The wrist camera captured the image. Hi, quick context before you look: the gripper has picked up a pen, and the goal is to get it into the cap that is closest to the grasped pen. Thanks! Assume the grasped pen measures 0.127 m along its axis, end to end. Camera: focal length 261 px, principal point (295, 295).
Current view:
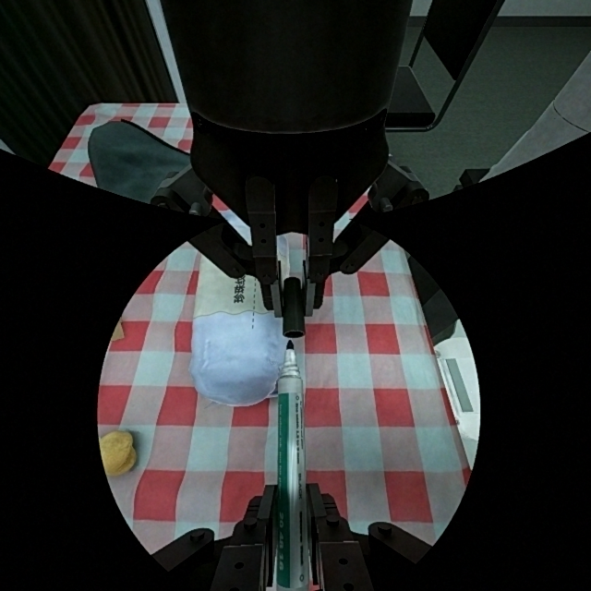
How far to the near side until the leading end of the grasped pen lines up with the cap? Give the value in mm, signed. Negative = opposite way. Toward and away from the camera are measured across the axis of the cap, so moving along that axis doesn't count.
0.0

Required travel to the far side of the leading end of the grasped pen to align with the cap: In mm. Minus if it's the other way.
0.0

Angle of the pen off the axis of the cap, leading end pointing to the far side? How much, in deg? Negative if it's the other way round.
0

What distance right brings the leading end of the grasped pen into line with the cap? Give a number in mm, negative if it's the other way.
3.1

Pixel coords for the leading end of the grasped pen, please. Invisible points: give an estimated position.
(290, 340)

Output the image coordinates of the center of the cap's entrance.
(294, 334)

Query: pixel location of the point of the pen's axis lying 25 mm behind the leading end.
(290, 377)

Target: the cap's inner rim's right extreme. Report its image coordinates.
(303, 334)

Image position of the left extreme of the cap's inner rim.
(285, 334)

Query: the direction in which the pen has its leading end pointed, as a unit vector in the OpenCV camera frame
[-0.02, -0.88, 0.48]

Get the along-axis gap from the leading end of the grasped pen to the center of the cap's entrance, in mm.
3.9

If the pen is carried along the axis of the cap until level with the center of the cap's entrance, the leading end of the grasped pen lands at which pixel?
(289, 334)

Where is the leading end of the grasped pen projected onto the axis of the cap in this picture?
(294, 339)
